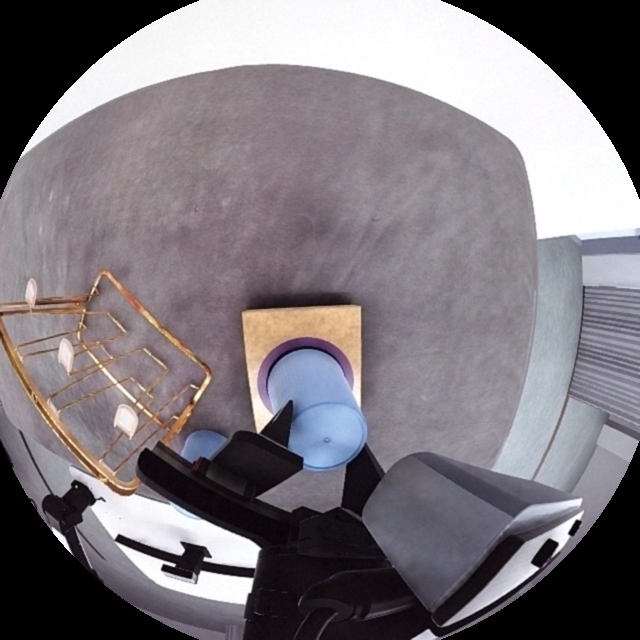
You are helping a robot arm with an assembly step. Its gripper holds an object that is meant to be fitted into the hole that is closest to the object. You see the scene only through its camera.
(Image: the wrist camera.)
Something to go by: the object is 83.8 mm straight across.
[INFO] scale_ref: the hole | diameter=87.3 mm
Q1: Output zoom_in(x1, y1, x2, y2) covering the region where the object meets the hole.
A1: zoom_in(220, 280, 410, 470)
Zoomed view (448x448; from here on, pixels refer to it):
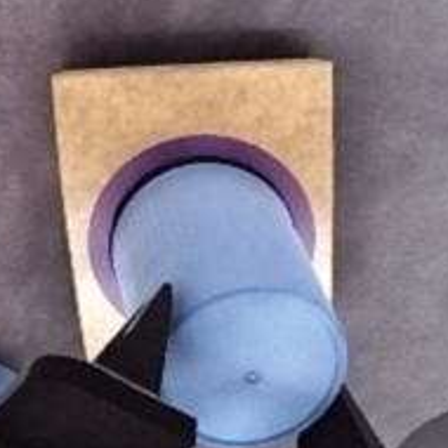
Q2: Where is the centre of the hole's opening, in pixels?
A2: [203, 247]
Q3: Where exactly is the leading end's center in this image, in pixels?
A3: [205, 252]
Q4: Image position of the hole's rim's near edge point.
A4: [186, 157]
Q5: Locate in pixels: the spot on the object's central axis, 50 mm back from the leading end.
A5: [221, 297]
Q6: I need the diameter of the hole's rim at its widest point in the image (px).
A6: 188 px
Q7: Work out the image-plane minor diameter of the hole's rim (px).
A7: 171 px
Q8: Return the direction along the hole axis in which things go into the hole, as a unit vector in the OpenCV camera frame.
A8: [-0.13, -0.12, 0.98]
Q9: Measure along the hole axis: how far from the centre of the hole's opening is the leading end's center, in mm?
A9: Can't tell exactly from this far: roughly 0 to 14 mm. A closer look would help.
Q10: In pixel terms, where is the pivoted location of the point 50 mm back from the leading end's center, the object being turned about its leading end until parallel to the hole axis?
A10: [215, 304]
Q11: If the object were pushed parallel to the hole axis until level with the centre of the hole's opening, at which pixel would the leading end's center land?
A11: [204, 249]
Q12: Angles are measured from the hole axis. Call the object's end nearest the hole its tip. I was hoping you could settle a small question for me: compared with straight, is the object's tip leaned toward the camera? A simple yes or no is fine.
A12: No
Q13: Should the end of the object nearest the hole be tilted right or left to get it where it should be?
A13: right
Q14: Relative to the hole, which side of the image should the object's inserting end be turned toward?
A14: Right
